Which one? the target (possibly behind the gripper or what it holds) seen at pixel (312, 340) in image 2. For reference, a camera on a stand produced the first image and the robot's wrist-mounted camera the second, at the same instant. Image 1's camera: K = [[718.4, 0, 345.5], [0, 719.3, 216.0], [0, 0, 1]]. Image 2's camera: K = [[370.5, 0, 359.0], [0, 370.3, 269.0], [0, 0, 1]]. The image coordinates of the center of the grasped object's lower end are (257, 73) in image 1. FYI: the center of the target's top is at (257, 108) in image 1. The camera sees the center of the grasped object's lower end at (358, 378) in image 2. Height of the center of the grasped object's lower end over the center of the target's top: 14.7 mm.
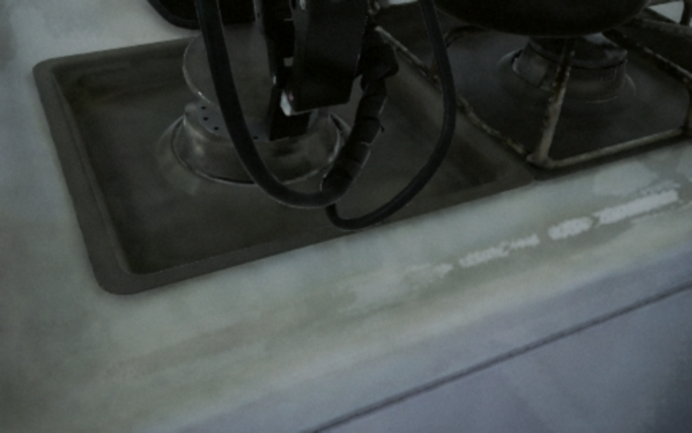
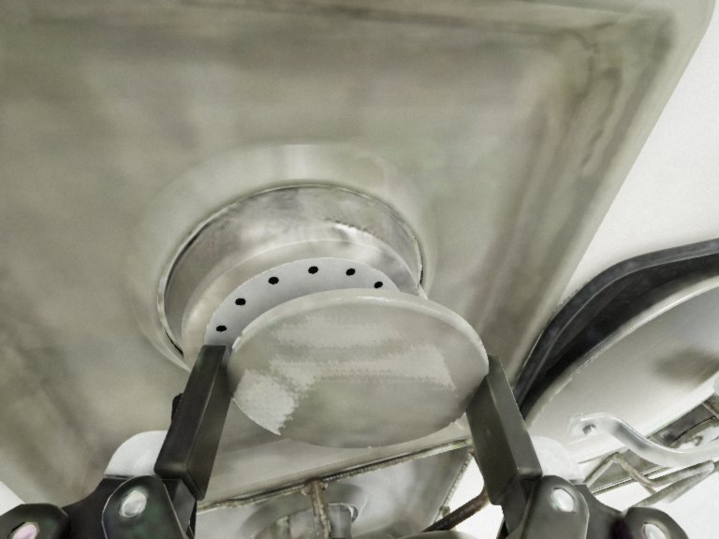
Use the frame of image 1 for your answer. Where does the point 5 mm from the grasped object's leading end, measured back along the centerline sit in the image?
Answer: (258, 66)
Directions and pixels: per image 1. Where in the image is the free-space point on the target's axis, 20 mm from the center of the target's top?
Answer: (256, 76)
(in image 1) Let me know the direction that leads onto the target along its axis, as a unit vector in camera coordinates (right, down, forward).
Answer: [-0.05, 0.78, 0.63]
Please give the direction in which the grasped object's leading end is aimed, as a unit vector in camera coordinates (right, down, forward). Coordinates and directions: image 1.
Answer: [-0.21, 0.61, 0.76]
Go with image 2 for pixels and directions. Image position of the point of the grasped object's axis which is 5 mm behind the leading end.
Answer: (358, 392)
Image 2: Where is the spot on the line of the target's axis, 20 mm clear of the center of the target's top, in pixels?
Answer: (325, 390)
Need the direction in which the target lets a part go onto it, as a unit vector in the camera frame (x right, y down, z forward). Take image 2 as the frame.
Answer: [-0.28, -0.60, 0.75]
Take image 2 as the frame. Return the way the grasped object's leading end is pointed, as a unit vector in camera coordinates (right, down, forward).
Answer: [-0.02, -0.65, 0.76]
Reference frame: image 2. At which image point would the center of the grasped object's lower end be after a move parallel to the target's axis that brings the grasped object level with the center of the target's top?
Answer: (346, 344)
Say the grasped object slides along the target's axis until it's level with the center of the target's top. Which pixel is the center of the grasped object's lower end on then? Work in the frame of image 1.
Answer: (258, 96)
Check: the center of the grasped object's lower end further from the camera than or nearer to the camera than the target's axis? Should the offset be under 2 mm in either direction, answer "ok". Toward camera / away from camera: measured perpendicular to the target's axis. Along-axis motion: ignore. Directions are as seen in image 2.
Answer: Further
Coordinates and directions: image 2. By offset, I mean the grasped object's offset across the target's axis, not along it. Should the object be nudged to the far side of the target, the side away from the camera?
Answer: No
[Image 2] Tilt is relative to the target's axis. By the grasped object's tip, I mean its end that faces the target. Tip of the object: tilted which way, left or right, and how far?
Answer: 15° to the right
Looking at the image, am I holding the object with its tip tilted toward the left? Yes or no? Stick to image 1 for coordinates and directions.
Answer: Yes
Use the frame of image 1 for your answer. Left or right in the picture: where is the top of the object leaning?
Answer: Right
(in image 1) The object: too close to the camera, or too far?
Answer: Too far
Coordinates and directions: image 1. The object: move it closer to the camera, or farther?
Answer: Closer
